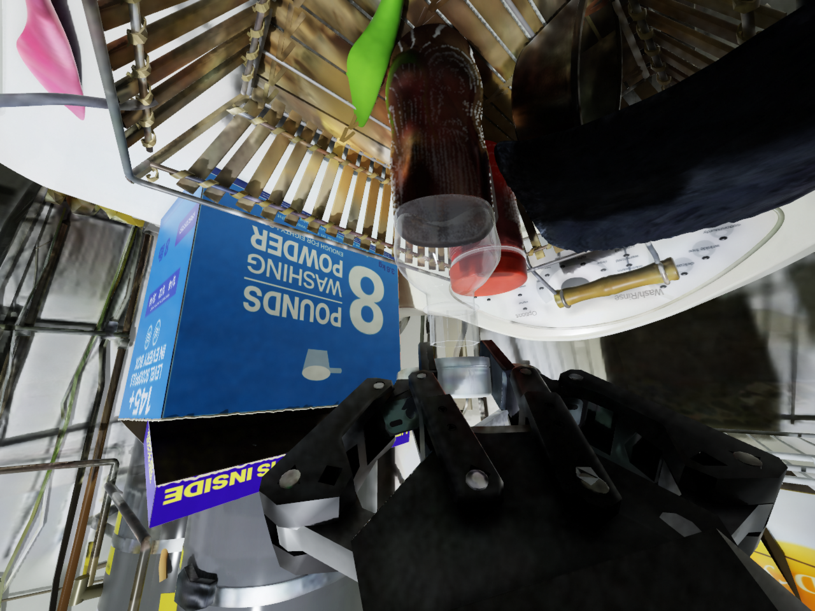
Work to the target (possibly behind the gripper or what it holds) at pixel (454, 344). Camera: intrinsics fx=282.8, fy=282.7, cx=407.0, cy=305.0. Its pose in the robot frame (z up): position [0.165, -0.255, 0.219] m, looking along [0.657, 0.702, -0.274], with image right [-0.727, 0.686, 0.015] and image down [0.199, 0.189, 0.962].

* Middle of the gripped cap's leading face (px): [459, 358]
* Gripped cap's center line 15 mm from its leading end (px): [461, 387]
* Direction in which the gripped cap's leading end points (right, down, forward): [-0.02, -0.97, 0.26]
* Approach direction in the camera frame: [-0.02, -0.96, 0.27]
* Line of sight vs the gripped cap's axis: 86°
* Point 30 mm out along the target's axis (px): [457, 403]
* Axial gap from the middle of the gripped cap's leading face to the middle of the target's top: 7.6 mm
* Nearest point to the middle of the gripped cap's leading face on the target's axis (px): [454, 358]
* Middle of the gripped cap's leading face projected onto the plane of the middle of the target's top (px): [458, 344]
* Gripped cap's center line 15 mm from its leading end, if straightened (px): [461, 387]
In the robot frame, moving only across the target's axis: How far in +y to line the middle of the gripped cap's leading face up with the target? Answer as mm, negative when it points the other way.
-4.4
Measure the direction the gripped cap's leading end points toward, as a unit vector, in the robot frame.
[-0.01, -0.02, -1.00]
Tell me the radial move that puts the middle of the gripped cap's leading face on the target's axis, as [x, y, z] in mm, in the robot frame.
[0.1, -4.4, 0.0]
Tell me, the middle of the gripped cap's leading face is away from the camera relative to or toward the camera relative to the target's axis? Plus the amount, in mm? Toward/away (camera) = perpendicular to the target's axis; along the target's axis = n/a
Can't tell exactly from this view: somewhere between 6.0 mm toward and 10.0 mm away. A closer look or another angle would help.
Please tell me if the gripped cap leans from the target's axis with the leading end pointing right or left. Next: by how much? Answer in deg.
0°
